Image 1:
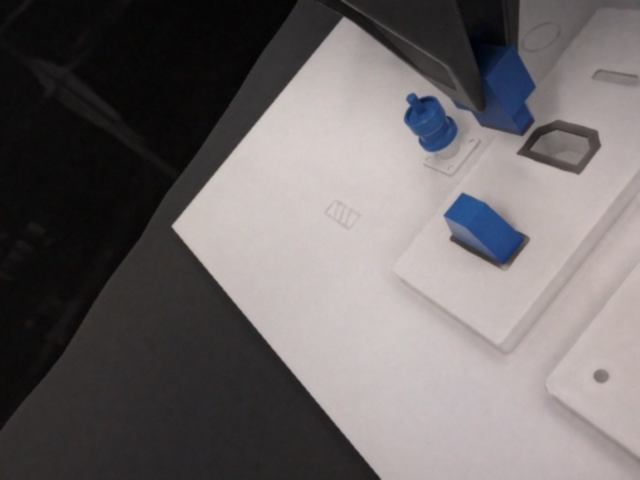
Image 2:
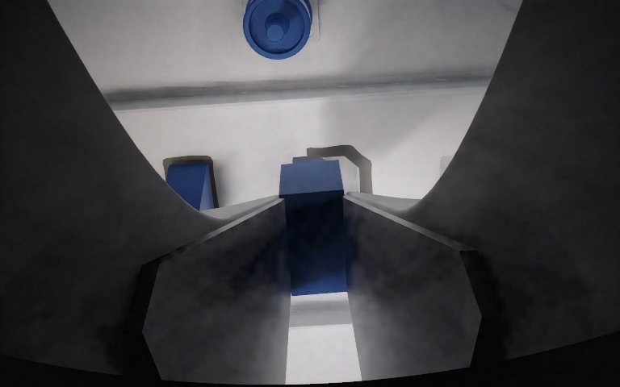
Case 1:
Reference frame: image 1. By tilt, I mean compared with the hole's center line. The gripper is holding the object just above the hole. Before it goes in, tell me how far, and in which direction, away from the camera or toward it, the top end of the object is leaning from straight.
2 degrees, away from the camera
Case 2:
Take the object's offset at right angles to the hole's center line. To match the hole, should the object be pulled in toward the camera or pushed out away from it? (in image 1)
Pulled in
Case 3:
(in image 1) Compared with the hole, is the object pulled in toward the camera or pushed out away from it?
Pushed out
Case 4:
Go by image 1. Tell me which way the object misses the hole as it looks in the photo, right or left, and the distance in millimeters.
Left, 9.5 millimeters
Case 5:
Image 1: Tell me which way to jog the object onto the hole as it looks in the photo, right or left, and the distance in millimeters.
Right, 9.5 millimeters
